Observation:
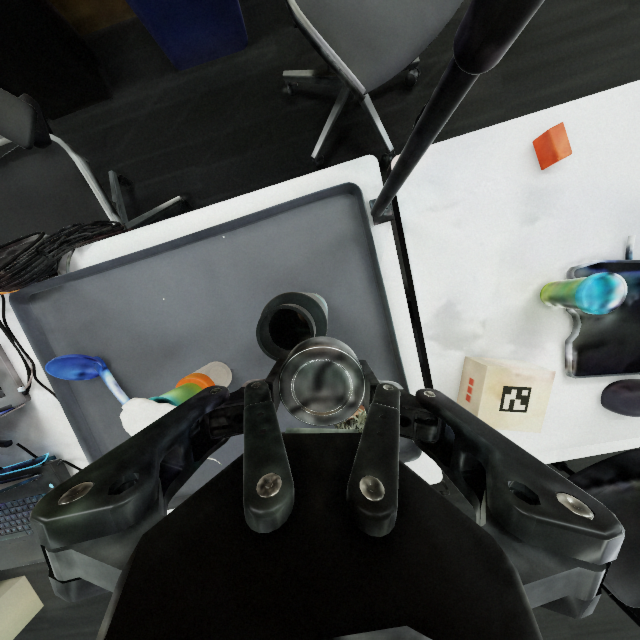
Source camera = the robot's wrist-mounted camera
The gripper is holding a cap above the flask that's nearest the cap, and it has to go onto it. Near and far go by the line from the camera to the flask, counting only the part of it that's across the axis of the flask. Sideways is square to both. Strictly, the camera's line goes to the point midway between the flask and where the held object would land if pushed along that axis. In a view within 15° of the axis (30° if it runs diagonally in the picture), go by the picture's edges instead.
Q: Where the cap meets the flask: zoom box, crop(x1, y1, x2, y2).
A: crop(200, 240, 430, 470)
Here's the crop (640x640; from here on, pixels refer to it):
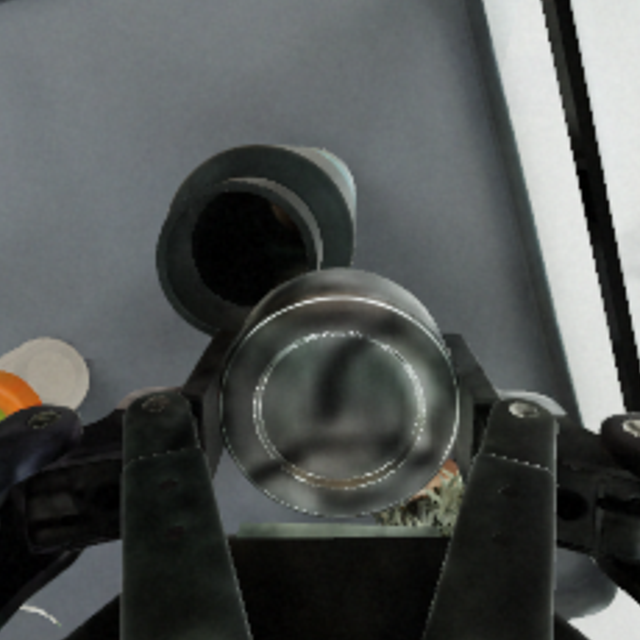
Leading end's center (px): (339, 369)
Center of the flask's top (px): (235, 263)
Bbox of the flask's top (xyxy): [155, 180, 317, 341]
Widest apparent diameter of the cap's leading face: 210 px
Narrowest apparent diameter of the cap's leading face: 196 px
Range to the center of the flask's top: 15.8 cm
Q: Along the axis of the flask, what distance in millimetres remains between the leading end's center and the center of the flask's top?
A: Hard to tell at this size: roughly 7 to 24 mm. A closer look would settle it.
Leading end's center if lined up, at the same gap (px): (221, 277)
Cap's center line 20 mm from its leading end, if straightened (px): (336, 405)
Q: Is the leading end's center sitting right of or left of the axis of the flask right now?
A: Right
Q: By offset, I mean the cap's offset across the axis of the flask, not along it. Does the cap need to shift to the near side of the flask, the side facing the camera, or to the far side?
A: near
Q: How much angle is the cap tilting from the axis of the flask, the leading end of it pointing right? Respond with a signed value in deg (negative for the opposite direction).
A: -2
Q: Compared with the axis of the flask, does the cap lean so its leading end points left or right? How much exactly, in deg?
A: Left, 2°
